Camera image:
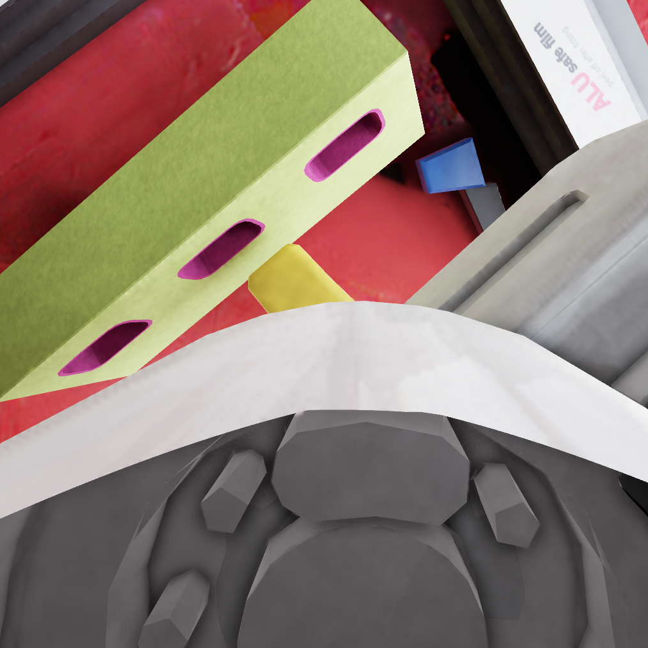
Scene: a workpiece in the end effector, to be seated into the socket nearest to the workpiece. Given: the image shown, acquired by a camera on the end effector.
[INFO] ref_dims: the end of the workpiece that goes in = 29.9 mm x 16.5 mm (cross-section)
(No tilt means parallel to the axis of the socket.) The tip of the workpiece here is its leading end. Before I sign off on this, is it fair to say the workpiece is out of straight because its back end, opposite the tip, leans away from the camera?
Yes
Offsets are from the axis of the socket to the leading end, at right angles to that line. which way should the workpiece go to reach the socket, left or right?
left
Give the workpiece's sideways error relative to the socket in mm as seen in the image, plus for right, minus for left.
+12.9 mm
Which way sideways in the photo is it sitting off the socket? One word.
right
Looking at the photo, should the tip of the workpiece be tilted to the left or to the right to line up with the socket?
To the right.
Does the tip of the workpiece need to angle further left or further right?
Further right
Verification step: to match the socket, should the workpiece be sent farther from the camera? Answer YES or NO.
NO
